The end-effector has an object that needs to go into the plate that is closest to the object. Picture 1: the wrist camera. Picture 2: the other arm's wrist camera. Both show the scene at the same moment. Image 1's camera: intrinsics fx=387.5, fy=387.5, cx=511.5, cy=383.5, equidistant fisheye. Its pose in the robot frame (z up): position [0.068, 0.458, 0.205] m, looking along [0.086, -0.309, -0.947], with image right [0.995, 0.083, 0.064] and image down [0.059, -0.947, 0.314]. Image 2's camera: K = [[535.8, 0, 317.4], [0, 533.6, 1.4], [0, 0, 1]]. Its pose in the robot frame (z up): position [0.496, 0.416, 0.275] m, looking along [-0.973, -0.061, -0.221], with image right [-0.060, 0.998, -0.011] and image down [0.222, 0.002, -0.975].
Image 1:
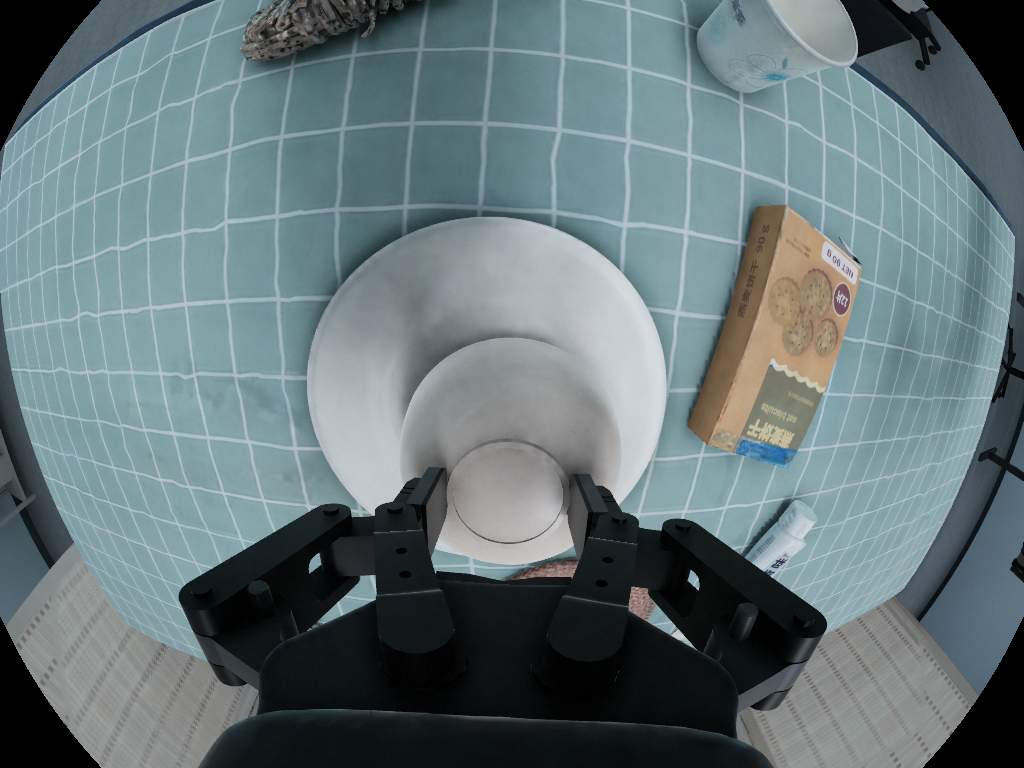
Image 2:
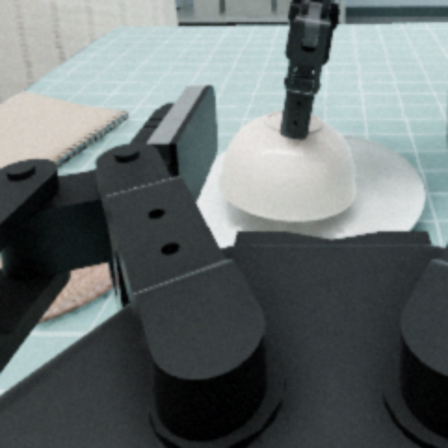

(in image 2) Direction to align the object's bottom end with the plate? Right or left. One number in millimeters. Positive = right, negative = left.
16.5
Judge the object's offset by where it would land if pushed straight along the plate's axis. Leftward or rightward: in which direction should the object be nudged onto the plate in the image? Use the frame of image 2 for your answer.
Rightward
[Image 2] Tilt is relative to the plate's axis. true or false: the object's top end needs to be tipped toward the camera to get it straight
true
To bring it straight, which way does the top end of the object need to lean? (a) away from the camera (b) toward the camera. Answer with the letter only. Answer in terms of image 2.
b
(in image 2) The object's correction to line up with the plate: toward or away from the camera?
Away
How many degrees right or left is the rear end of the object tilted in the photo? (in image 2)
7° right.
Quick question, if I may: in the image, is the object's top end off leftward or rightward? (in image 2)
It is off 7° rightward.
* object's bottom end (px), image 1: [510, 447]
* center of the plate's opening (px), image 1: [488, 413]
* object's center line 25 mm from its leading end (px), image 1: [509, 467]
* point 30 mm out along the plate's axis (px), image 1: [489, 437]
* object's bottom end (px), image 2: [287, 183]
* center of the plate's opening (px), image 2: [306, 186]
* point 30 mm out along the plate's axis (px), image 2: [306, 155]
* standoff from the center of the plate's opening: 9.9 mm
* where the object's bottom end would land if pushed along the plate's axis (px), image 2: [287, 194]
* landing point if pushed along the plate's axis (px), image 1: [509, 439]
